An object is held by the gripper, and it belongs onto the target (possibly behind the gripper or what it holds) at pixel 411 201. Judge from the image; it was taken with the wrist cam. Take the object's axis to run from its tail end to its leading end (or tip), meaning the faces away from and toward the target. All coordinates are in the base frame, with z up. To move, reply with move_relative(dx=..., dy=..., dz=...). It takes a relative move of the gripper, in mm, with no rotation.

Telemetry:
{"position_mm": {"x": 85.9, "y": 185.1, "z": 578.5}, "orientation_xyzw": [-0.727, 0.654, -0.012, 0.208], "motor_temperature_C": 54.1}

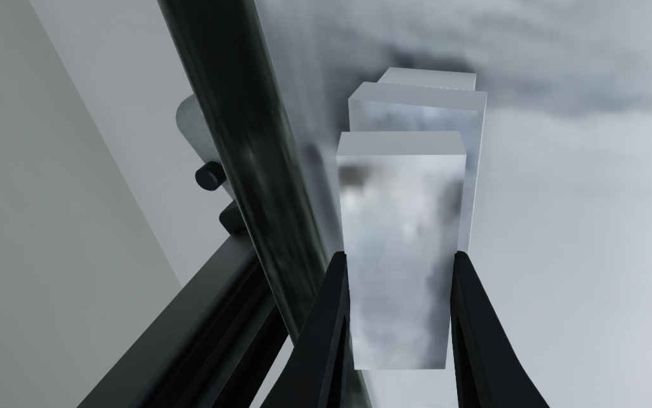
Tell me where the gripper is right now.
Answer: {"x": 85.9, "y": 185.1, "z": 578.5}
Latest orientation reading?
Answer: [-0.727, 0.654, -0.012, 0.208]
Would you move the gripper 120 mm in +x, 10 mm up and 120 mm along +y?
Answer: move_relative(dx=120.0, dy=120.0, dz=10.0)
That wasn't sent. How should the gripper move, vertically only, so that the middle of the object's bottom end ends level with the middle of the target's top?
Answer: move_relative(dx=0.0, dy=0.0, dz=-33.4)
